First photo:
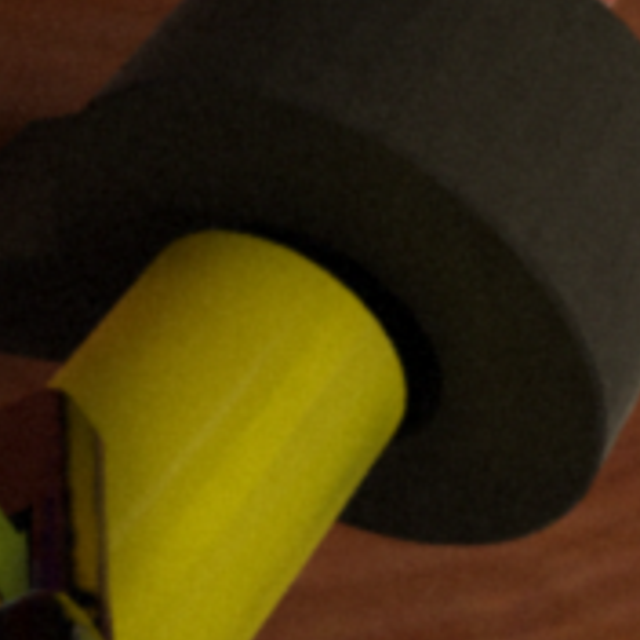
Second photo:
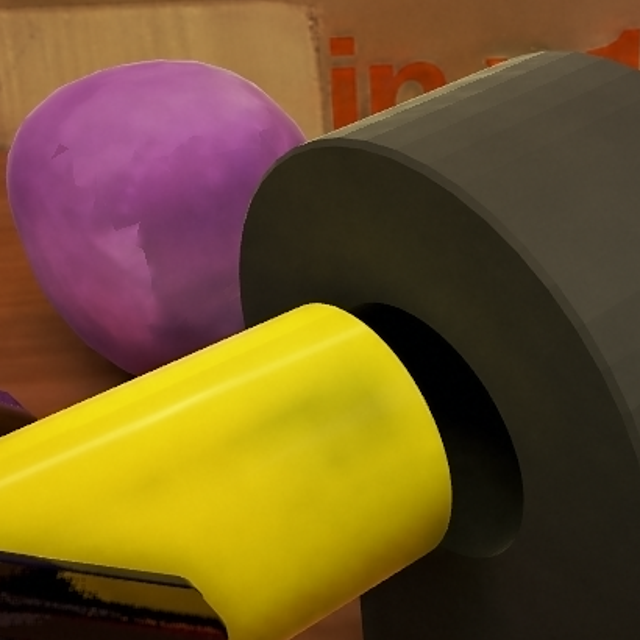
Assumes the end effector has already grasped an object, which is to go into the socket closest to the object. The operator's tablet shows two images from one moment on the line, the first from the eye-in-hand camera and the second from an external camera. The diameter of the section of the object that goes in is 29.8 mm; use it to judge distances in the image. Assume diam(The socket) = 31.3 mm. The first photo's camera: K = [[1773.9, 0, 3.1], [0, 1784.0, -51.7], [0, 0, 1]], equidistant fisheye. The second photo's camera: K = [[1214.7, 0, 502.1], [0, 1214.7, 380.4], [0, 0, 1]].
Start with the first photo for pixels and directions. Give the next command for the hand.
Swing the object's tail end 3 deg to the far side, pivoting on its leading end. Move the object 0.22 cm right and 0.31 cm to the far side. Then slide it straight in.
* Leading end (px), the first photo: (275, 344)
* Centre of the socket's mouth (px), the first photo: (308, 336)
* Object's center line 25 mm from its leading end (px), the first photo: (141, 520)
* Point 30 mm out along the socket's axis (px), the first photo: (150, 550)
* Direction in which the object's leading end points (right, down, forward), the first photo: [0.58, -0.52, 0.63]
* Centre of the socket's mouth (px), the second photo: (420, 433)
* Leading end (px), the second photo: (362, 430)
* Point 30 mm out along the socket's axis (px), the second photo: (188, 578)
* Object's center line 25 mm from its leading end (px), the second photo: (157, 537)
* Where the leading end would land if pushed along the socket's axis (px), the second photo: (398, 409)
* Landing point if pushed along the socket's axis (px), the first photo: (300, 310)
